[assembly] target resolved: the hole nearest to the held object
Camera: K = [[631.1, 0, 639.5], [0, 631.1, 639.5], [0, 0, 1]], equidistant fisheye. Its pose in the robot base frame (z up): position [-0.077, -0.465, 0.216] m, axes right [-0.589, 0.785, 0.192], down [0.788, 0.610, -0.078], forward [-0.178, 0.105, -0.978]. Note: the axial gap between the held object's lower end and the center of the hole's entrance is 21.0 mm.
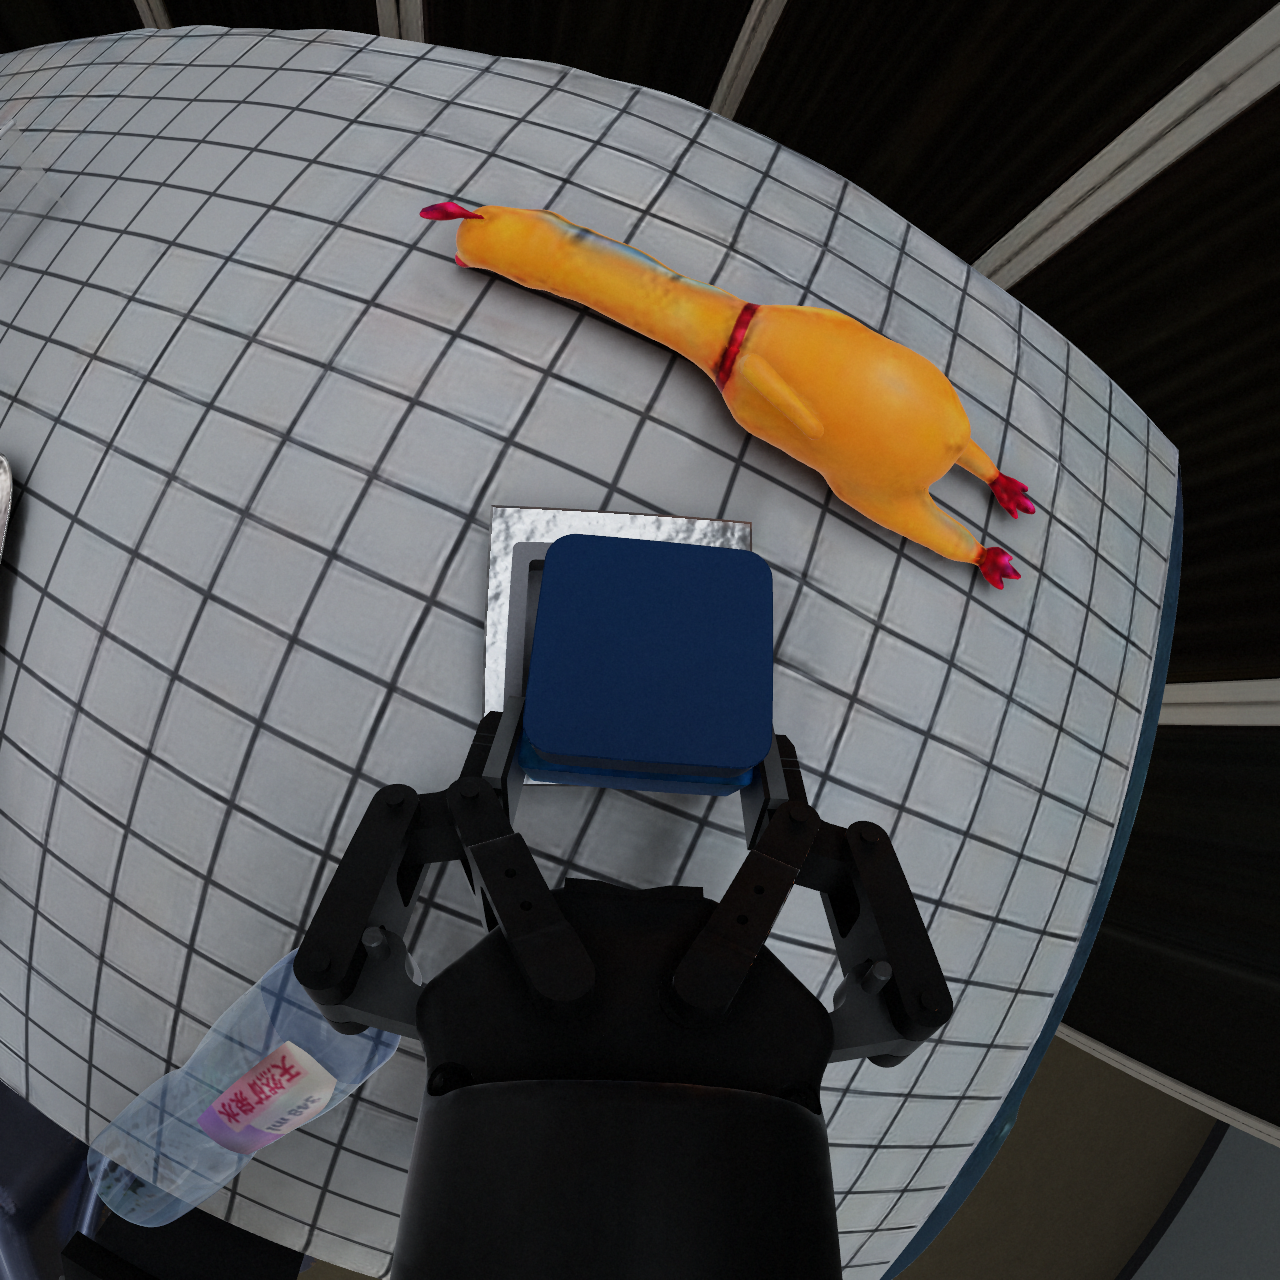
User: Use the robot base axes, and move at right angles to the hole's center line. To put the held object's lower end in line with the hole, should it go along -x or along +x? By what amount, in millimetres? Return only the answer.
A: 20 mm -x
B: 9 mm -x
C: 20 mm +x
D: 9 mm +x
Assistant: B
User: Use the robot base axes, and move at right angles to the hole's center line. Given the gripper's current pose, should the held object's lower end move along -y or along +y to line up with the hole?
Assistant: -y
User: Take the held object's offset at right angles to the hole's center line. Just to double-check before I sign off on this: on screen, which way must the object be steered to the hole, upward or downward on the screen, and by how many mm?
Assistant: Upward, 15 mm
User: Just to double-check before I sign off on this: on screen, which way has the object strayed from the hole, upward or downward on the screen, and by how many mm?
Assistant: Downward, 15 mm
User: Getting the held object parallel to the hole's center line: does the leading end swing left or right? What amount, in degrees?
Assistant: Left, 7 degrees
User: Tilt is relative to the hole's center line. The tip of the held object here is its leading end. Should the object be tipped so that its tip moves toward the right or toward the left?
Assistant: Its tip should move toward the left.
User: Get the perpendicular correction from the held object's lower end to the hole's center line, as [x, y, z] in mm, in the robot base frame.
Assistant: [-8.5, -13.1, 0.0]
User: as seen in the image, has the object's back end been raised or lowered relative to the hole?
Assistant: it's been raised.
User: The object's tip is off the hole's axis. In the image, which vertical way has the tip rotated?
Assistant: Down
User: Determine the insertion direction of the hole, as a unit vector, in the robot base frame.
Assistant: [0.00, 0.00, -1.00]
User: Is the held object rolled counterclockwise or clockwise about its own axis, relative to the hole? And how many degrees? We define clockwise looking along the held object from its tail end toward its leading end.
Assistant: Clockwise, 8 degrees
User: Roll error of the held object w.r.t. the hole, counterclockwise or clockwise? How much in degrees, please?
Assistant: Clockwise, 8 degrees
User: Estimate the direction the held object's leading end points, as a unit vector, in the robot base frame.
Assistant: [0.14, 0.26, -0.96]
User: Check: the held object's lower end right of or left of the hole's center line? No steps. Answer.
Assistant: Right
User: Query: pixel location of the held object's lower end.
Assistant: (642, 694)
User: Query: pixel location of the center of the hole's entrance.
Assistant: (616, 654)
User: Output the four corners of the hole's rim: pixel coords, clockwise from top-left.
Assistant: (525, 554), (707, 563), (706, 750), (520, 749)
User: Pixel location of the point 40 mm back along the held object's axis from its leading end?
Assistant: (651, 656)
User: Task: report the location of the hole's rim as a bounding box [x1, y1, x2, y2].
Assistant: [520, 554, 707, 750]
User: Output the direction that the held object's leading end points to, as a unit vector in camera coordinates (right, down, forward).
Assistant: [-0.06, 0.34, 0.94]
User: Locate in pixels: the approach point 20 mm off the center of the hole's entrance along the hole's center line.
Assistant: (625, 650)
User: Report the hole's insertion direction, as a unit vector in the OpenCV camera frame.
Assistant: [-0.19, 0.08, 0.98]
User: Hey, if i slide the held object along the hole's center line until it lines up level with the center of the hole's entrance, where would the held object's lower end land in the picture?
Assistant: (630, 694)
